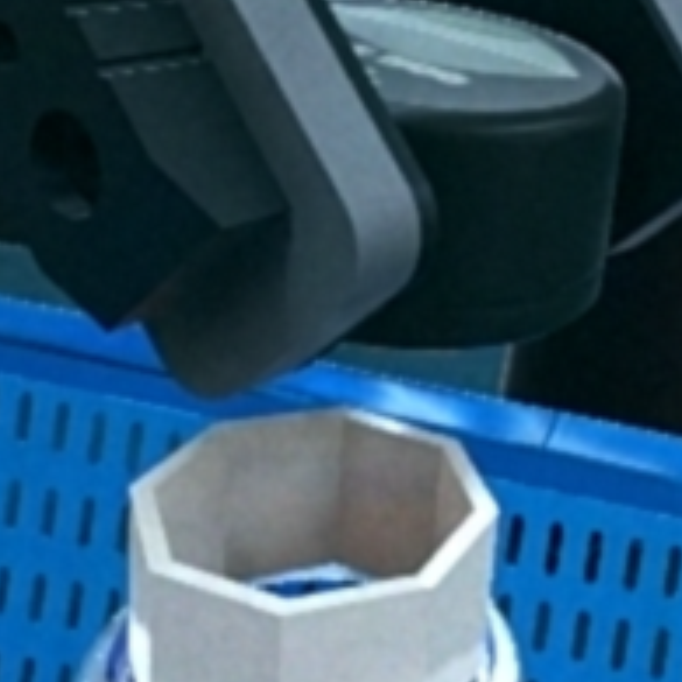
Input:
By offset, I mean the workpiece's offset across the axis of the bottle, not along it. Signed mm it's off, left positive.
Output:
-4.7 mm

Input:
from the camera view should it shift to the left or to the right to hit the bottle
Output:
to the left

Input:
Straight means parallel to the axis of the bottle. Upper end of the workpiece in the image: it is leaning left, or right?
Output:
right

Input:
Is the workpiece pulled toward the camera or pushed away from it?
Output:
pushed

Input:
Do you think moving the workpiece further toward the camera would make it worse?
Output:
No

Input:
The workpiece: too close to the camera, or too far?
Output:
Too far

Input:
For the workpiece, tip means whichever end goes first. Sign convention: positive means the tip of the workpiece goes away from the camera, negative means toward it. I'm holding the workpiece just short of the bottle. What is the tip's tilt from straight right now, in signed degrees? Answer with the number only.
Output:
-2.2

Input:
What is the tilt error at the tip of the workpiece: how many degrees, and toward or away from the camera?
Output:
2.2° toward the camera
